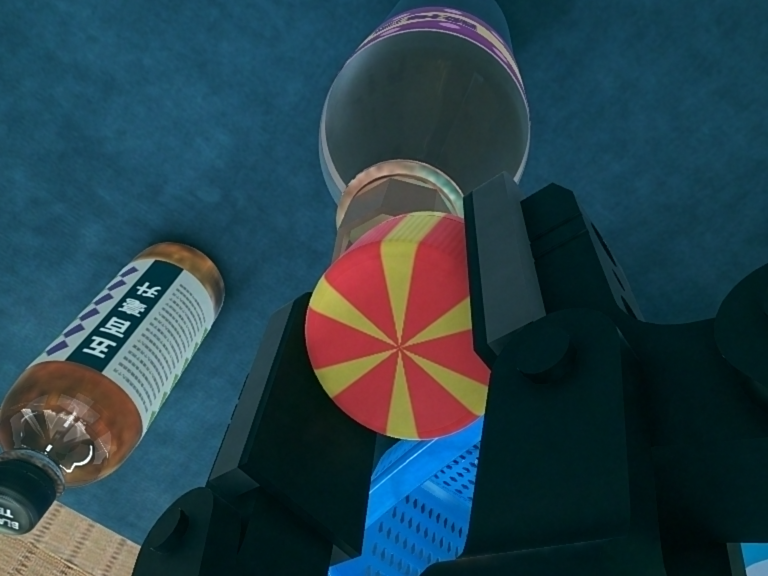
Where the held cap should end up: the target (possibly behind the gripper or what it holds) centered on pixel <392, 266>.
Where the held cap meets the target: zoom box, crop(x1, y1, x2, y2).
crop(320, 30, 750, 460)
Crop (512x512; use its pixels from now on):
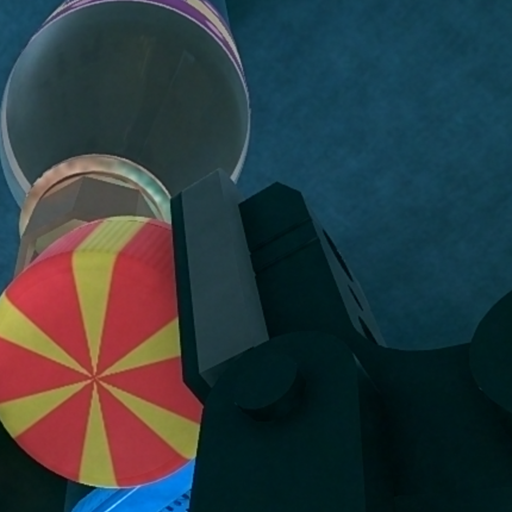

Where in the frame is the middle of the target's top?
(86, 282)

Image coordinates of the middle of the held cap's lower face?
(132, 331)

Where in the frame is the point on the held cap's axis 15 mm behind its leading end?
(102, 369)

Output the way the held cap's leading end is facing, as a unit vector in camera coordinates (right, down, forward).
[0.30, -0.27, 0.91]

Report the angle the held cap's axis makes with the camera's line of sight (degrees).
22°

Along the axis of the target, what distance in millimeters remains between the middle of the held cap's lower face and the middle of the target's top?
23 mm

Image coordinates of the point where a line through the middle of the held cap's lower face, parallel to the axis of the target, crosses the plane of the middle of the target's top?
(141, 252)

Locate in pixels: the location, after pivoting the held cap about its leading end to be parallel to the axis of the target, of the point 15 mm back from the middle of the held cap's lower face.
(123, 399)

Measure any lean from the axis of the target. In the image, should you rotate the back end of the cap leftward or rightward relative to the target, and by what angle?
Rightward, 12°

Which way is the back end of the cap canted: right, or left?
It's canted left.

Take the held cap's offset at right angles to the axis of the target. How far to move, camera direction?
7 mm away from the camera.

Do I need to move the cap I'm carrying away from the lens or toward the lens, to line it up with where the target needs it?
I need to move it away from the lens.

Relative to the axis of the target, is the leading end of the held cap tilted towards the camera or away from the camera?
away

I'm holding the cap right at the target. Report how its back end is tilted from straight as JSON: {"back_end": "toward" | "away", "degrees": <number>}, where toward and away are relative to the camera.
{"back_end": "toward", "degrees": 13}

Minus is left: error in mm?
8 mm

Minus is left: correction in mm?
-8 mm

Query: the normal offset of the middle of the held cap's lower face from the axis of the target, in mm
11 mm
